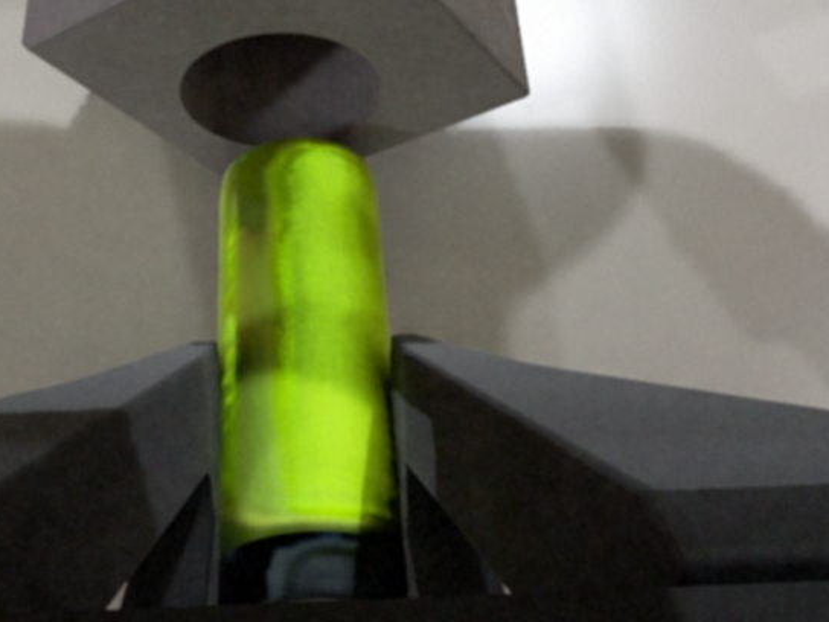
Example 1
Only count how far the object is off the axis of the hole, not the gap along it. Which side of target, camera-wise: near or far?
Far.

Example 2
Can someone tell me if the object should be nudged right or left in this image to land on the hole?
It should be nudged left.

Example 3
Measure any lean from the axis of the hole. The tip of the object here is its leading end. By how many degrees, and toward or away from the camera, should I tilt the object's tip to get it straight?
6.3 degrees, toward the camera.

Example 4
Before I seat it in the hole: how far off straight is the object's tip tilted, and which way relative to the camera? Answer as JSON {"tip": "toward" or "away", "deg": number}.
{"tip": "away", "deg": 6.3}
